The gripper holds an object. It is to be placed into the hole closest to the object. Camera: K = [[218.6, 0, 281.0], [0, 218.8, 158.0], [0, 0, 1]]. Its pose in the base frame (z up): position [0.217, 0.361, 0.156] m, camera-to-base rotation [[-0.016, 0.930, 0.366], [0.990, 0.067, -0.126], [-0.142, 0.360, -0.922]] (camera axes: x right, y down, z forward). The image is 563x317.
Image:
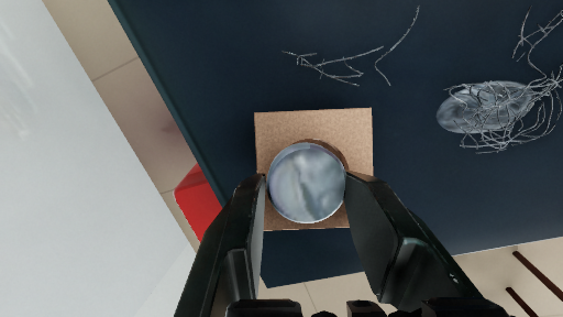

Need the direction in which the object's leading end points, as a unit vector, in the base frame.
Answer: [0.21, -0.13, -0.97]
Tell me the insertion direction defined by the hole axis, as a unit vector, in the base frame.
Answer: [0.32, -0.13, -0.94]
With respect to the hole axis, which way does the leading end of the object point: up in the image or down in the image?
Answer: Up
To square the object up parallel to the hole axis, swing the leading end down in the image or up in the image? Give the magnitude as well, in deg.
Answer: Down, 7°
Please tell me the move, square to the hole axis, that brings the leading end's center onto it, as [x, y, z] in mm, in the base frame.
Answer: [-0.3, 4.2, -0.7]
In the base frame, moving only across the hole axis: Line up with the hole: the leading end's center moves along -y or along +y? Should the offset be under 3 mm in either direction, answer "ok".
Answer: +y
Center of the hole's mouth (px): (311, 176)
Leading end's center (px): (304, 178)
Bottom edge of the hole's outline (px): (311, 214)
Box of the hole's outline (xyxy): [273, 138, 349, 214]
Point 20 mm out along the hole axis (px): (317, 182)
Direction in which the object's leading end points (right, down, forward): [0.00, -0.17, 0.99]
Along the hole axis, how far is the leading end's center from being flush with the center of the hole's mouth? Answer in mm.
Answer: Unclear when looking along the axis: probably 2 to 14 mm. A side view would settle it.
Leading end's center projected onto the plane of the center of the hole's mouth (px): (303, 177)
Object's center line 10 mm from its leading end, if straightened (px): (306, 181)
